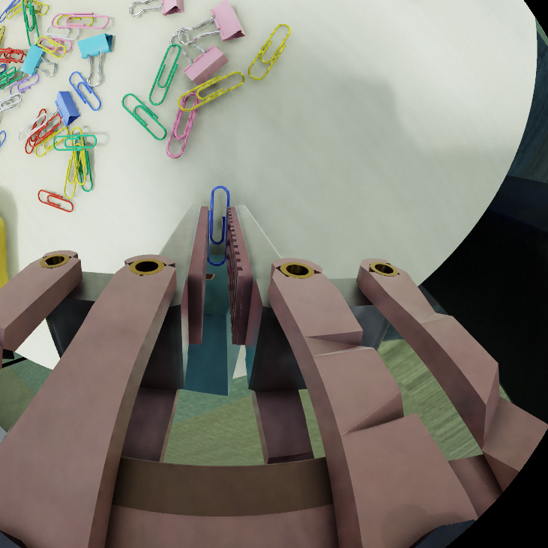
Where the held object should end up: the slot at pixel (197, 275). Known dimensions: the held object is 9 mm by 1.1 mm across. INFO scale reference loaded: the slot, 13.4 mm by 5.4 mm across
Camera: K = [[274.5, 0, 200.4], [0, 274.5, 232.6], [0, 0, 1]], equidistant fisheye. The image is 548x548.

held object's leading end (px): (216, 266)
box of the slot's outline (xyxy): [180, 272, 214, 279]
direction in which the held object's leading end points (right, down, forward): [-0.01, 0.96, 0.28]
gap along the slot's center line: 4 mm
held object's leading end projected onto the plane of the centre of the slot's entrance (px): (216, 274)
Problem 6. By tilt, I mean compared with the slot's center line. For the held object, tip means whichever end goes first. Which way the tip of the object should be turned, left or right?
It should be turned to the right.
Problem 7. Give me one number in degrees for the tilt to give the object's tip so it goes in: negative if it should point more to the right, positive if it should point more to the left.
-4.5°
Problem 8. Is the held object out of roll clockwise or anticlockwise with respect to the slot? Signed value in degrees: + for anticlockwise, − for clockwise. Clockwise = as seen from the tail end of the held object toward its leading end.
9.8
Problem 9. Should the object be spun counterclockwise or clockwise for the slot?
Clockwise
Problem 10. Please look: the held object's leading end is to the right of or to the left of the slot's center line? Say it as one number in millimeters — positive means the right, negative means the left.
8
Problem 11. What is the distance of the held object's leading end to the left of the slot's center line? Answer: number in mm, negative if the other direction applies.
-8
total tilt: 4.5°
